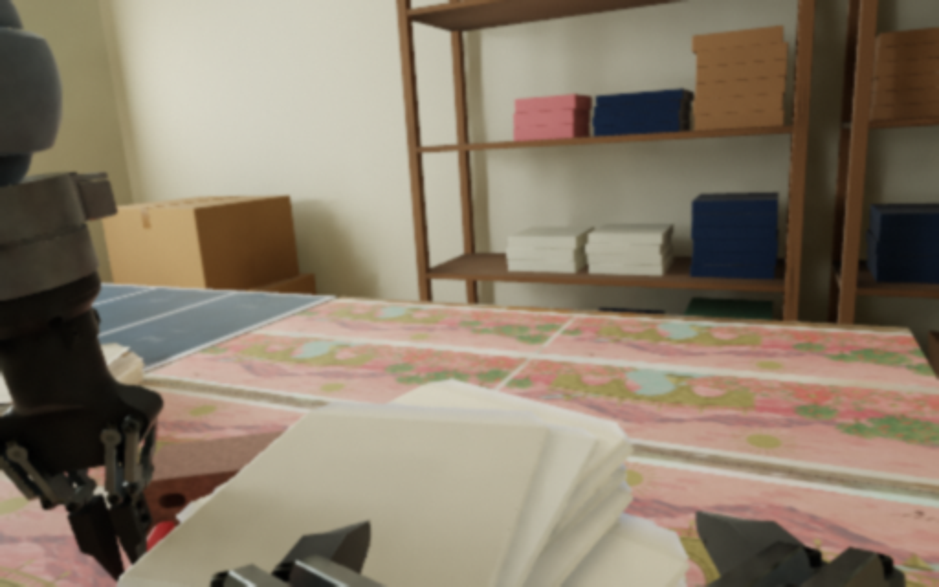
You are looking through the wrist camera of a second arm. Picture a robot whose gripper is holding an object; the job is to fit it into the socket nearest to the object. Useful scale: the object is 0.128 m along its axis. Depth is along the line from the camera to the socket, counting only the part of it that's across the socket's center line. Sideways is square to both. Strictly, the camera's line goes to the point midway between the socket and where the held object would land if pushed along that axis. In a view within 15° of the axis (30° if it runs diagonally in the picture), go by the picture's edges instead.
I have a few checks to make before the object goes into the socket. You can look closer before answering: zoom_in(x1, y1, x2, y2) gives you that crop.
zoom_in(80, 397, 270, 587)
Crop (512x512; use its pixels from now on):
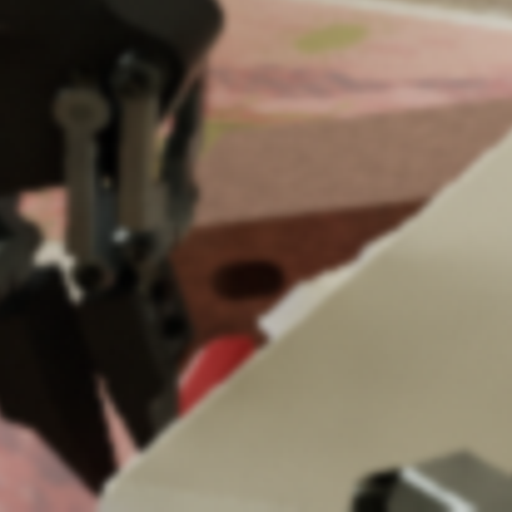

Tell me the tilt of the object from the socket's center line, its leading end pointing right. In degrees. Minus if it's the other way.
+1

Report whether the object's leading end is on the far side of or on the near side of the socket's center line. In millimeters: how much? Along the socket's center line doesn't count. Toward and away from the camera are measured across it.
Far side, 10.6 mm

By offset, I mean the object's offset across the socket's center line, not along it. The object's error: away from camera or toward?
Away from the camera.

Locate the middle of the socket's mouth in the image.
(247, 280)

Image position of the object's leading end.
(234, 340)

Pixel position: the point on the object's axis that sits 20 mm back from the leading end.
(207, 382)

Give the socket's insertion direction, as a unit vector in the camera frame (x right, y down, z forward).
[-0.11, -0.22, 0.97]

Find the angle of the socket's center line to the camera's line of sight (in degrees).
34°

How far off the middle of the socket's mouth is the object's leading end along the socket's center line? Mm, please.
10.4 mm

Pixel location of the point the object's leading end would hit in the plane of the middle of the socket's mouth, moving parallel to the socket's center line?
(247, 319)
